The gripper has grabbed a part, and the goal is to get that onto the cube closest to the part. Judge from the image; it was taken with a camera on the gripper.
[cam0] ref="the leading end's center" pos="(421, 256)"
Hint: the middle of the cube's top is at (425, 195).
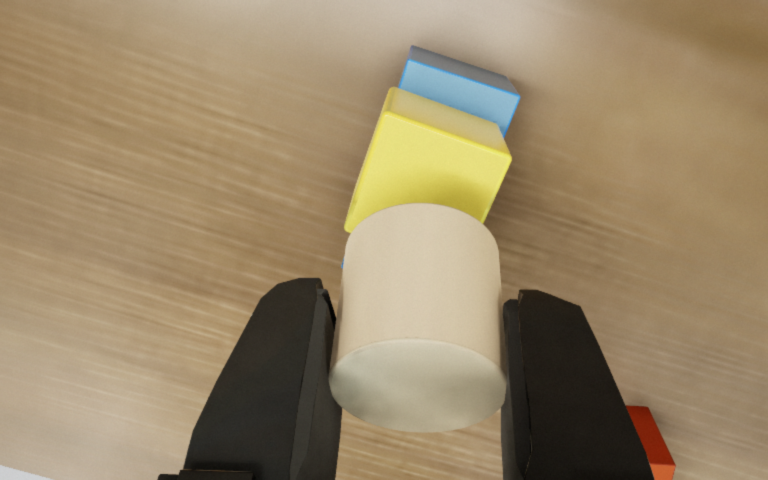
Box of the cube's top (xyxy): [341, 108, 515, 273]
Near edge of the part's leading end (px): (422, 200)
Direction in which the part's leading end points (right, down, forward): [0.07, -0.73, 0.68]
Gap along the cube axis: 17.2 mm
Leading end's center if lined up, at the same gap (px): (424, 225)
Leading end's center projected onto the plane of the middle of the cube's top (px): (422, 223)
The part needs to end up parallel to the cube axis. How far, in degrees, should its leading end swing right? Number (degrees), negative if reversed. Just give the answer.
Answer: -1
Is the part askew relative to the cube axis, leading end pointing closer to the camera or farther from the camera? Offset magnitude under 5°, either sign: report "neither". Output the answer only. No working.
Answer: Closer
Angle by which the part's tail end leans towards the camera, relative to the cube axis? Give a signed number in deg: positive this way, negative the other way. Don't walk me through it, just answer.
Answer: -23
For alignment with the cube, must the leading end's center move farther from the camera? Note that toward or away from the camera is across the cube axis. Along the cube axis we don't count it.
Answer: No
